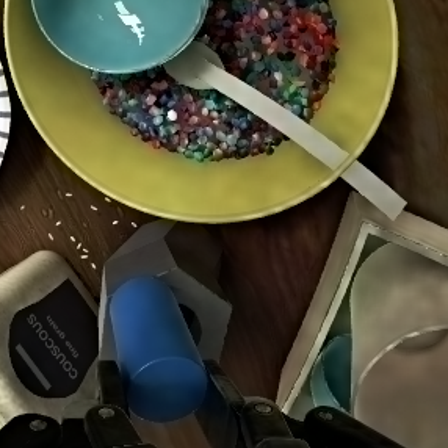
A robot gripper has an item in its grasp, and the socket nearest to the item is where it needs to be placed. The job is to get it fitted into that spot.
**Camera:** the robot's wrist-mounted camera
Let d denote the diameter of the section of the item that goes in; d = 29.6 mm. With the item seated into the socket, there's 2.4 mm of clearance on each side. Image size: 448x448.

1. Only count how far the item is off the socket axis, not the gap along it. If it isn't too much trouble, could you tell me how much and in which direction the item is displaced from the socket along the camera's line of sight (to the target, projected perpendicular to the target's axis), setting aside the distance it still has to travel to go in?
19 mm toward the camera

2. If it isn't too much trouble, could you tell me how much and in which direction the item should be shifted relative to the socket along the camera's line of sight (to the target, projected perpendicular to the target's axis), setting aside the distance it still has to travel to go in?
19 mm away from the camera

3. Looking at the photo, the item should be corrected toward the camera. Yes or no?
No

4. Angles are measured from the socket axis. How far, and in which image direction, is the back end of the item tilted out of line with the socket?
2° to the right

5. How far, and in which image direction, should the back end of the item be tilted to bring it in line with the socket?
2° to the left

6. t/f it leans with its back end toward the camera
false

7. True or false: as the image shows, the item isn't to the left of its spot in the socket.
False

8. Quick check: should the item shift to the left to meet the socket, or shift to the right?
It should shift to the right.
